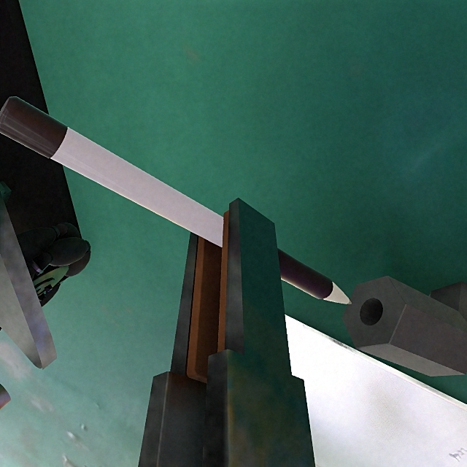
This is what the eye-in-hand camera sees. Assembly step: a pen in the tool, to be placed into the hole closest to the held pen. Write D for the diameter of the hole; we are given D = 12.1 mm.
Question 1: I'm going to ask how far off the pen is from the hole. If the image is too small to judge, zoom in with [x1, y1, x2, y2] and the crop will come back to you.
[280, 250, 400, 370]
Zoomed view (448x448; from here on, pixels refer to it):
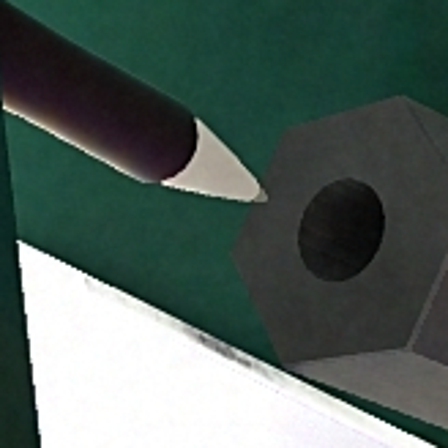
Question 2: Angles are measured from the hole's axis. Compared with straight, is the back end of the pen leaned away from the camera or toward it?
Toward the camera
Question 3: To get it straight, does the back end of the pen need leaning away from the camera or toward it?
Away from the camera
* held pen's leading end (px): (265, 198)
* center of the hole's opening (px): (340, 229)
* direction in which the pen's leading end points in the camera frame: [0.70, 0.39, 0.60]
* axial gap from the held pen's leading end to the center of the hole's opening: 12.3 mm
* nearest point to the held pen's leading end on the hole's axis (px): (264, 196)
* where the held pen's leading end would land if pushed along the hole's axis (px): (340, 231)
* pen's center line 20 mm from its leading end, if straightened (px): (131, 140)
